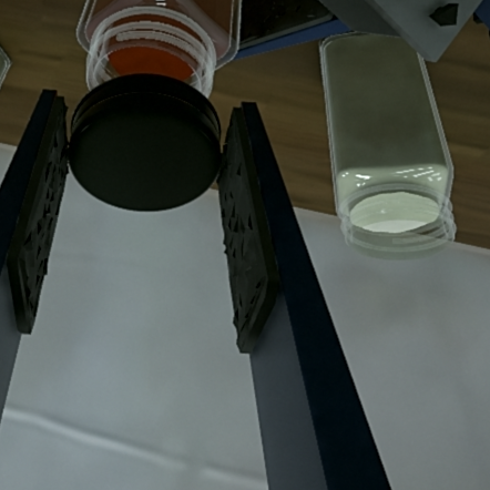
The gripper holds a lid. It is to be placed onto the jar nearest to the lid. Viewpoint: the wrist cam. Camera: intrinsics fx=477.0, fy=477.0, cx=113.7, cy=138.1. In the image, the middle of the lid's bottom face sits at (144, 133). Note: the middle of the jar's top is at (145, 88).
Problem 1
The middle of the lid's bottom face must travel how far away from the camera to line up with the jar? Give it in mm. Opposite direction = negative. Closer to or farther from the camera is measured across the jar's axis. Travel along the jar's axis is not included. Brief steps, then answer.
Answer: Leading end at (144, 133), jar at (145, 88)
Gap along the axis ≈ 14.3 mm
Pushed straight on, it lands at (152, 95)
Its miss has a component of 5.3 px farther from the camera
Scale that way ≈ 2.29 px/mm
Offset = 5.3 / 2.29 = 2.3 mm
Final answer: -2.3
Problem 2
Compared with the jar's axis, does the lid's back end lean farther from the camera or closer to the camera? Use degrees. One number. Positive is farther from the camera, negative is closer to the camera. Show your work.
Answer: Leading end at (144, 133)
10 mm back along its center line: (143, 159)
If it were straight, that would be at (139, 162)
The difference has a component of 3.8 px closer to the camera
At about 2.11 px/mm, that's 3.8 / 2.11 = 1.8 mm
Its back end leans asin(1.8 / 10) = 10° that way, so its leading end points farther from the camera
Final answer: -10
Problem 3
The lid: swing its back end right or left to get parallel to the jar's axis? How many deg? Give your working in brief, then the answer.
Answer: Leading end at (144, 133)
10 mm back along its center line: (143, 159)
If it were straight, that would be at (139, 162)
The difference has a component of 3.5 px right
At about 3.79 px/mm, that's 3.5 / 3.79 = 0.9 mm
Its back end leans asin(0.9 / 10) = 5° that way, so its leading end points left
Final answer: Left, 5°
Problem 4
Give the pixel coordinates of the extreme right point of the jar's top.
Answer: (206, 100)
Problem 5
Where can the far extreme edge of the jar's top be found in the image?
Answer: (138, 126)
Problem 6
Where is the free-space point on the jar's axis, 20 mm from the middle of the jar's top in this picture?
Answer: (134, 143)
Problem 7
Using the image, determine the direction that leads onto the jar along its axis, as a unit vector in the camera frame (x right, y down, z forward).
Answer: [0.19, -0.79, 0.58]
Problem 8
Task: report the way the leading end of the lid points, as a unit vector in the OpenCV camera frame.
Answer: [0.08, -0.68, 0.72]
